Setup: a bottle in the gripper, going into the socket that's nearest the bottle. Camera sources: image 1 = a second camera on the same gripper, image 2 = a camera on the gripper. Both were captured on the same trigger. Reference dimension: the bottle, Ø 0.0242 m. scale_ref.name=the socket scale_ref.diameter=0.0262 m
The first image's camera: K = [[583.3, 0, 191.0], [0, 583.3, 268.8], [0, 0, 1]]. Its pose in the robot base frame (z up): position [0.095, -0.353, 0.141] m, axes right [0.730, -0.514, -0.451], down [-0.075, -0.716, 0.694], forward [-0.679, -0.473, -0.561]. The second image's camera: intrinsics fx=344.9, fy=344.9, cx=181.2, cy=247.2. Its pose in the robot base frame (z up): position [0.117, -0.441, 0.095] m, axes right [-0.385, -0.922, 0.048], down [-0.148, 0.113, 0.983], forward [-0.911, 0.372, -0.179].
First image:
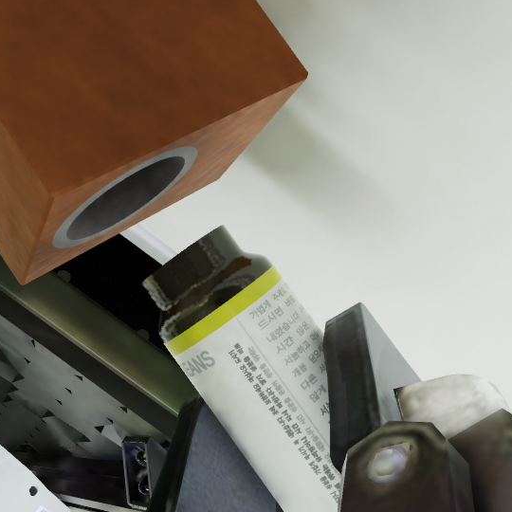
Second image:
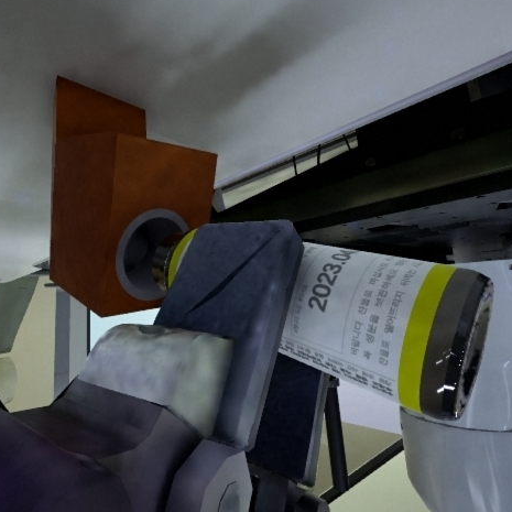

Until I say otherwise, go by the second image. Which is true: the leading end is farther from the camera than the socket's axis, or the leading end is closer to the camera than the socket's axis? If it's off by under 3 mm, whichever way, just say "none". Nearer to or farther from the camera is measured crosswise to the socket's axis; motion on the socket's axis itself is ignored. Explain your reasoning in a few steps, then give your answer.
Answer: The second image: leading end at (176, 262), socket at (157, 255)
The first image: leading end at (182, 254), socket at (126, 199)
Let g be the gap along the axis, d the offset away from the second image's camera, and s the offset downward in the second image
s ≈ 0.1 mm
In the second image it looks 6.1 mm out along the axis: 0.63 g + 0.78 d = 6.1
In the first image it looks 13.7 mm out along the axis: 0.97 g + 0.16 d - 0.16 s = 13.7
Solving: g = 14.8 mm, d = -4.2 mm
So: closer
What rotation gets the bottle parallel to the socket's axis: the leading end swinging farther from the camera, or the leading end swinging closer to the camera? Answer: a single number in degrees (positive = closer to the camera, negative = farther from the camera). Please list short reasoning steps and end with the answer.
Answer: Leading end at (176, 262)
50 mm back along its center line: (343, 311)
If it were straight, that would be at (339, 322)
The difference has a component of 0.7 px farther from the camera
At about 2.08 px/mm, that's 0.7 / 2.08 = 0.3 mm
Its rear end leans asin(0.3 / 50) = 0° that way
So: 0
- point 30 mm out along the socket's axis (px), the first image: (217, 333)
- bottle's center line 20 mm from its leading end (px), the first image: (248, 344)
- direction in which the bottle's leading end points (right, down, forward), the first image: [-0.59, -0.81, 0.03]
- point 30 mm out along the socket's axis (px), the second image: (221, 279)
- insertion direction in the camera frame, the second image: [-0.64, -0.20, 0.74]
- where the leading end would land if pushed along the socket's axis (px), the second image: (148, 252)
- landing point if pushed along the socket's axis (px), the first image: (137, 188)
